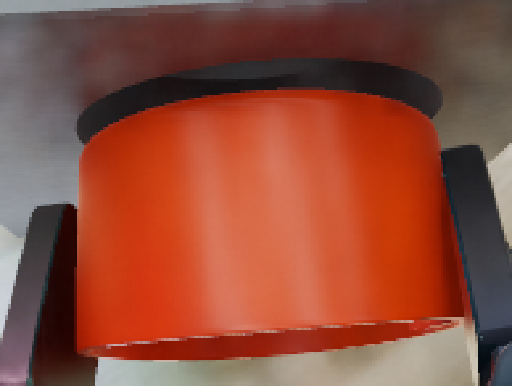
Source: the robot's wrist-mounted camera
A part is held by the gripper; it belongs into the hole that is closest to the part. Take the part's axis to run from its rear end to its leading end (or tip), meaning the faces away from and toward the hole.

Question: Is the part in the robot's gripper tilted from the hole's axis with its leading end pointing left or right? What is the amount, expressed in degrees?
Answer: 0°
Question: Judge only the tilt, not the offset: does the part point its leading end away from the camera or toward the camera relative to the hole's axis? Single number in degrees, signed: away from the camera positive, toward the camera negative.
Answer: 1
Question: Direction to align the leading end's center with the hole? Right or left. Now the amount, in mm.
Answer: right, 0.6 mm
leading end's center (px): [258, 148]
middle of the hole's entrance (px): [260, 126]
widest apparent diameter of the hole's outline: 368 px
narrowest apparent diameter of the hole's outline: 110 px
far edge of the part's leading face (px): [262, 190]
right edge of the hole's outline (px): [440, 108]
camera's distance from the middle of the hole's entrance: 14.6 cm
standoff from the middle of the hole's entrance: 3.5 mm
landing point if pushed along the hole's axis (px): [256, 128]
